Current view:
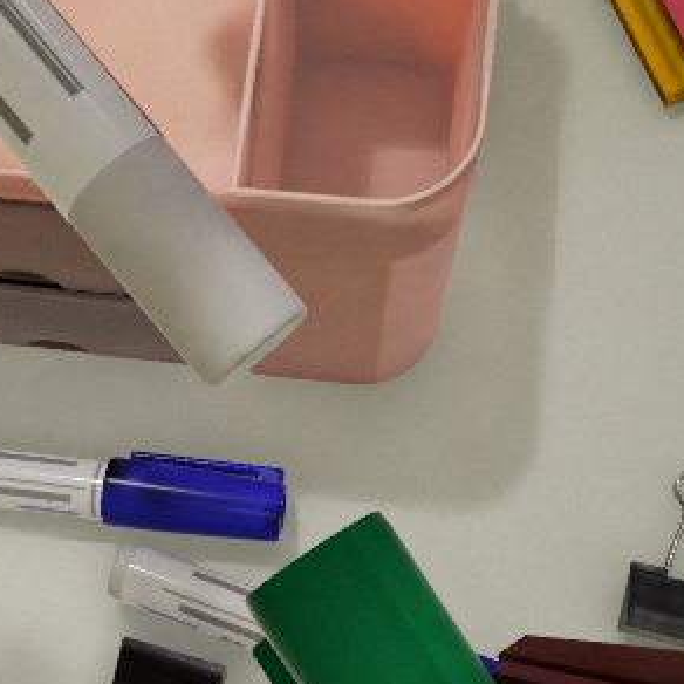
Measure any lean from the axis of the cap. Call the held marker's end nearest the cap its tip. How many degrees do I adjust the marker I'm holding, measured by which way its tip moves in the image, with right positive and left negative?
-6°
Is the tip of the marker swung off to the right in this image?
Yes.
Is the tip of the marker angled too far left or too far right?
Too far right
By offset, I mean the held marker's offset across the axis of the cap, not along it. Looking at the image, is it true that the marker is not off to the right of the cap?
No
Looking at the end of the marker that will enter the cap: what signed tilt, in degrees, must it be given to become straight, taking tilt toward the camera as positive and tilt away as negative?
8°
